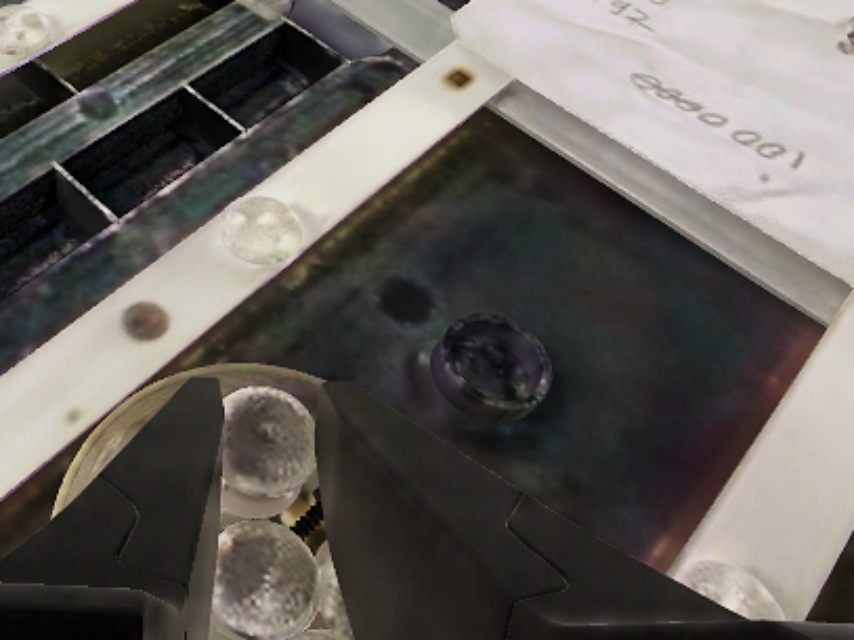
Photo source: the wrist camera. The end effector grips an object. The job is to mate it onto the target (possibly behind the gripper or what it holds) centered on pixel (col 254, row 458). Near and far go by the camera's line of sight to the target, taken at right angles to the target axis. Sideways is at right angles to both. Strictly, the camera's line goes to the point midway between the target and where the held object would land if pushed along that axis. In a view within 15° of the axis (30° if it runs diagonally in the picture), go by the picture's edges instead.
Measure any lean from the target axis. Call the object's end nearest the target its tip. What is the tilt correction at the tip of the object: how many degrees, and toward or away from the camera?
6° toward the camera
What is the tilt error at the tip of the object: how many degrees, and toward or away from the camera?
6° away from the camera
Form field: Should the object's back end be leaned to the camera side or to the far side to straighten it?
The back end should be leaned 6° to the far side.
